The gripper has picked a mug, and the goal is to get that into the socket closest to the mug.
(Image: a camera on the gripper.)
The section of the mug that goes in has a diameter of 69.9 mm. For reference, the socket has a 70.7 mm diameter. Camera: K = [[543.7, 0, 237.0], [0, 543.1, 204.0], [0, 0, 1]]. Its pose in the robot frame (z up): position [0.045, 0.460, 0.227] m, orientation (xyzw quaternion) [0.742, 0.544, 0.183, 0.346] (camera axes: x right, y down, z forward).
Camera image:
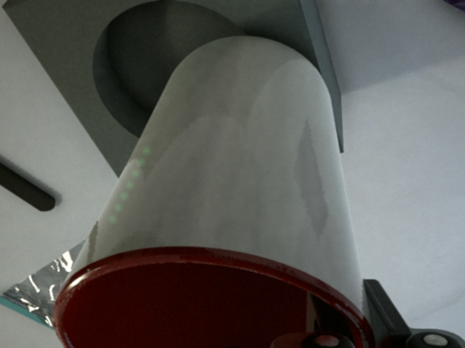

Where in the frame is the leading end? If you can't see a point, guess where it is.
(248, 108)
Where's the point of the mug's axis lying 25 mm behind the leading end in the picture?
(241, 148)
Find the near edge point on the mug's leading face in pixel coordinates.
(269, 37)
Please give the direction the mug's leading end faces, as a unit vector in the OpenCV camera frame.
[0.10, -0.73, 0.68]
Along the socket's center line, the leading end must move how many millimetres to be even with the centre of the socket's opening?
1.7 mm
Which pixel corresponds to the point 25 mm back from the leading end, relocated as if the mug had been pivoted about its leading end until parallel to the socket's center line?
(242, 147)
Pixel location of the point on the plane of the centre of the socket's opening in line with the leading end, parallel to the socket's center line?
(248, 105)
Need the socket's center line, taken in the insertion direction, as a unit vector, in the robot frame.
[0.00, 0.00, -1.00]
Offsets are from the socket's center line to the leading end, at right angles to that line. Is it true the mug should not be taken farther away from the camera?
Yes
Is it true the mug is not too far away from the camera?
No
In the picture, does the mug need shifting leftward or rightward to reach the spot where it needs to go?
It needs shifting leftward.
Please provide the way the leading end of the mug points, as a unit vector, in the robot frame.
[-0.02, 0.01, -1.00]
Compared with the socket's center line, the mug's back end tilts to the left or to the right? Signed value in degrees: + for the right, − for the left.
0.3
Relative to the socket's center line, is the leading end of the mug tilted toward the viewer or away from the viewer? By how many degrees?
toward, 1.4°
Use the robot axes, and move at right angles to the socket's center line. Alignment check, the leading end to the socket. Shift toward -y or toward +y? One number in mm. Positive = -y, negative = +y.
23.3
